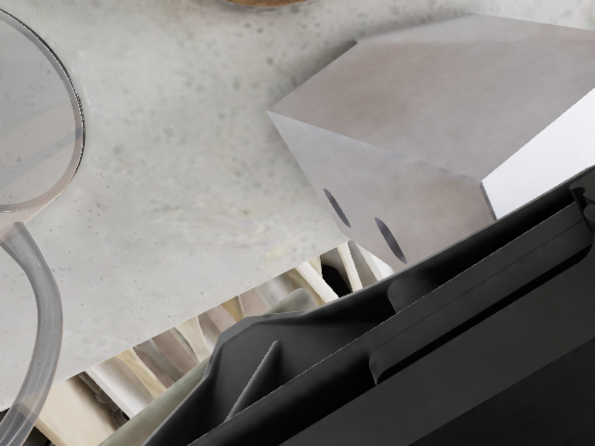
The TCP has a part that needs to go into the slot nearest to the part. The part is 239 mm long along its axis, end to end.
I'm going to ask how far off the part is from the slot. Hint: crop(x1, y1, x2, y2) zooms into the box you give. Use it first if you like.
crop(260, 170, 430, 340)
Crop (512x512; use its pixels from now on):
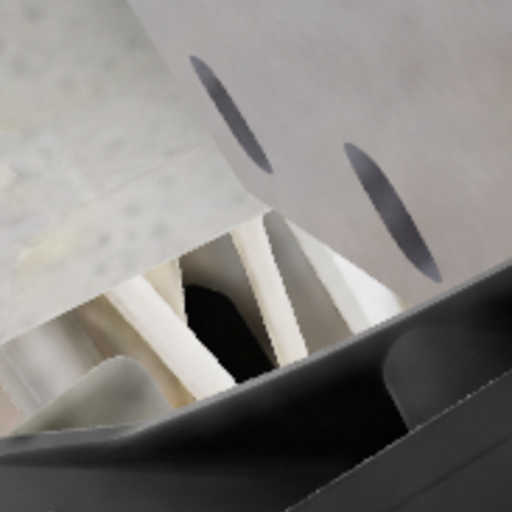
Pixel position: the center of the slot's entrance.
(393, 213)
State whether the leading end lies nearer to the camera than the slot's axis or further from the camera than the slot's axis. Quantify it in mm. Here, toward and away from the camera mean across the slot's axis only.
Nearer, 6.9 mm
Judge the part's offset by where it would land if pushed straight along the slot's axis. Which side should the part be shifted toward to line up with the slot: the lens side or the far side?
the far side
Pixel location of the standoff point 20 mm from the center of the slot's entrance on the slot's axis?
(264, 319)
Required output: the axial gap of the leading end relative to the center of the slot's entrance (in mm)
35.4 mm
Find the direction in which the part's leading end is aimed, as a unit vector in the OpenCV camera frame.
[0.80, -0.59, 0.15]
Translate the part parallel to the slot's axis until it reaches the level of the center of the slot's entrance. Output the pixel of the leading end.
(407, 206)
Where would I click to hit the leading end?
(166, 403)
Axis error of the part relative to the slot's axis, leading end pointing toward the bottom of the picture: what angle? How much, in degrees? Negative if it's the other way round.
+2
